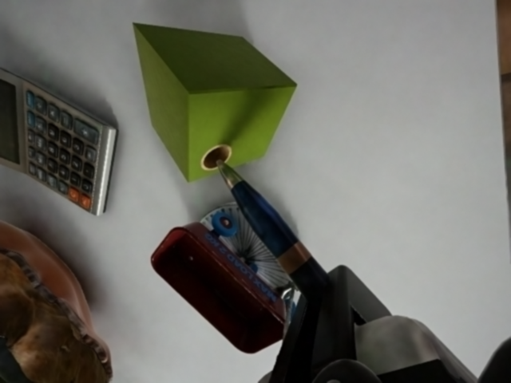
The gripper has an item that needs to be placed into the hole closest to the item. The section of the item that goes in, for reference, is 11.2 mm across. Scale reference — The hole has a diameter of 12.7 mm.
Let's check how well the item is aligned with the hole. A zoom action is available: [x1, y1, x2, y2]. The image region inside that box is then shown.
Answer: [160, 100, 280, 220]
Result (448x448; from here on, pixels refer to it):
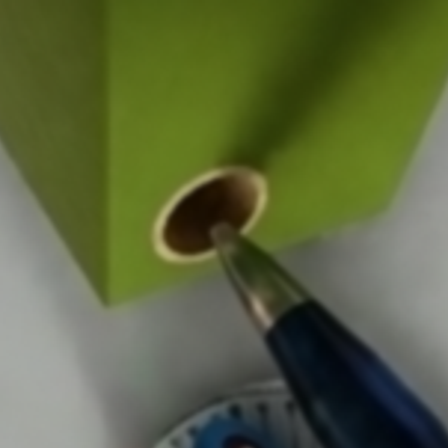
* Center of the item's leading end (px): (218, 229)
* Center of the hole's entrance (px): (212, 216)
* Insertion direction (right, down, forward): [-0.58, -0.75, 0.31]
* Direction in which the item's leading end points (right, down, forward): [-0.60, -0.73, 0.32]
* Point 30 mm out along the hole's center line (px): (359, 415)
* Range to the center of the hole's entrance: 8.3 cm
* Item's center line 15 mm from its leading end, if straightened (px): (290, 326)
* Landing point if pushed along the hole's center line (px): (205, 211)

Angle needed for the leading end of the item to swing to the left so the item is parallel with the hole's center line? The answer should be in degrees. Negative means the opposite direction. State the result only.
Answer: -1

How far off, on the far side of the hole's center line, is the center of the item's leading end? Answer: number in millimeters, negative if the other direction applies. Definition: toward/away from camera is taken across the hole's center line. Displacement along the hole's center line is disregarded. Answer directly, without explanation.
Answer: -1.6

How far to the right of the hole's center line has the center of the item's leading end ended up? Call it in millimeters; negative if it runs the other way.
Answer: -0.3
